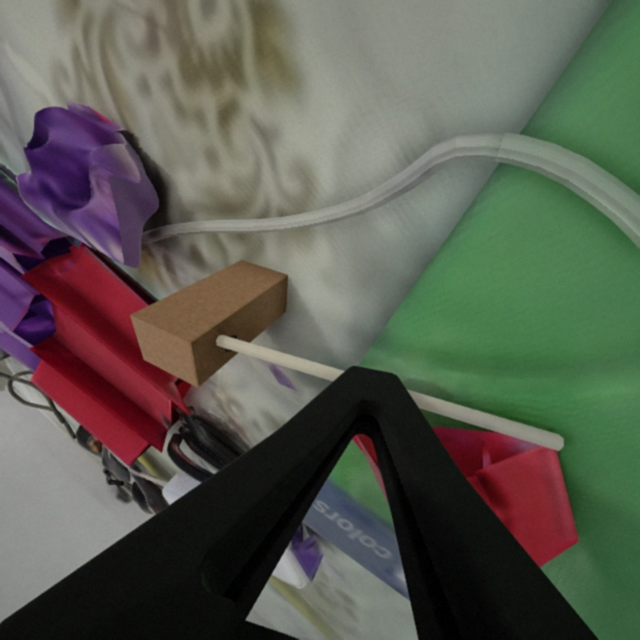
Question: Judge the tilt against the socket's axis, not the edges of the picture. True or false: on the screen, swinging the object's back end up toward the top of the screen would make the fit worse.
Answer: True
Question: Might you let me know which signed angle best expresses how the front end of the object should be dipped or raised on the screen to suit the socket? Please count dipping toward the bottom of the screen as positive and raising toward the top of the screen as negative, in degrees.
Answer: -6°
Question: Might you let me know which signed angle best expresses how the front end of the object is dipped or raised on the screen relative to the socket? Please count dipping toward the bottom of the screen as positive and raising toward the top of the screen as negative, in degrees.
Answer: +6°
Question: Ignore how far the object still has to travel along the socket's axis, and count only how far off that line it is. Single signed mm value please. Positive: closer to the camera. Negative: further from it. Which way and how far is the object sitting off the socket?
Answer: 9.2
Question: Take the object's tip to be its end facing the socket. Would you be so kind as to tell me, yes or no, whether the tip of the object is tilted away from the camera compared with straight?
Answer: No
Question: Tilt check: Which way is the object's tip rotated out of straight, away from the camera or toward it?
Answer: The tip is rotated 2° toward the camera.
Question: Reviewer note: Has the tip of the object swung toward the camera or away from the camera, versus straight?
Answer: The tip has swung 2° toward the camera.
